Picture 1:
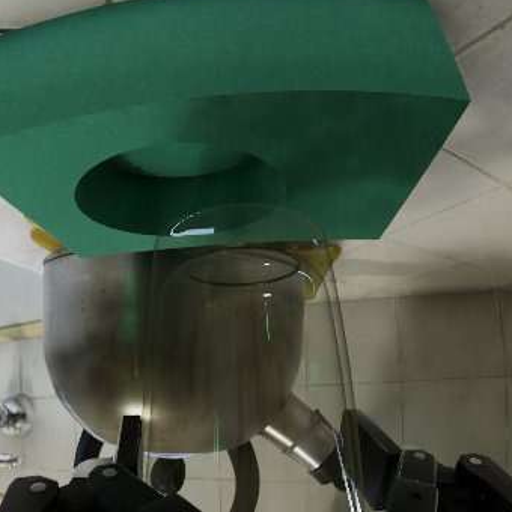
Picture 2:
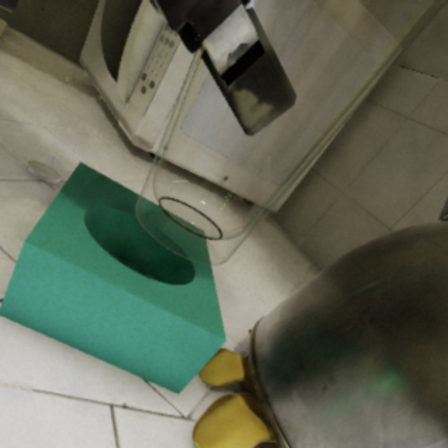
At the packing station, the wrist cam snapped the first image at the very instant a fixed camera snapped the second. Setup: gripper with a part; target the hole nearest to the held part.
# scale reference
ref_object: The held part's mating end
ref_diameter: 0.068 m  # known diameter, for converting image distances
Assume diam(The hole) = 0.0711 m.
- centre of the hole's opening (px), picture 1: (180, 198)
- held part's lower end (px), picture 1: (239, 237)
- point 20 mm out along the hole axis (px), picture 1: (182, 253)
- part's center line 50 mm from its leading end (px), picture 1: (247, 370)
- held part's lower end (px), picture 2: (179, 236)
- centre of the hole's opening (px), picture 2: (141, 243)
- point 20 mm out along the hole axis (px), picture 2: (159, 212)
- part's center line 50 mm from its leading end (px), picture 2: (228, 155)
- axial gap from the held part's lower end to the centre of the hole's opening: 0.79 cm
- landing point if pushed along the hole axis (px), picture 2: (173, 247)
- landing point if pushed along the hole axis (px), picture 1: (238, 218)
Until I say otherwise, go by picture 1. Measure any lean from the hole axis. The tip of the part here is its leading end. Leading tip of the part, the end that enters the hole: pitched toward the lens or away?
Away
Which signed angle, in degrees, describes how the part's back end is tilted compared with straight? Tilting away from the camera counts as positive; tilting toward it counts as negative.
-2°
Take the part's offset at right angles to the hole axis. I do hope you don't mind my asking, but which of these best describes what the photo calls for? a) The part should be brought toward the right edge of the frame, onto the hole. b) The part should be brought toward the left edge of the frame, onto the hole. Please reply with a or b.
b
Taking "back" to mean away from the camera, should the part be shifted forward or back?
forward
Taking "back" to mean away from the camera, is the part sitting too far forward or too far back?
too far back
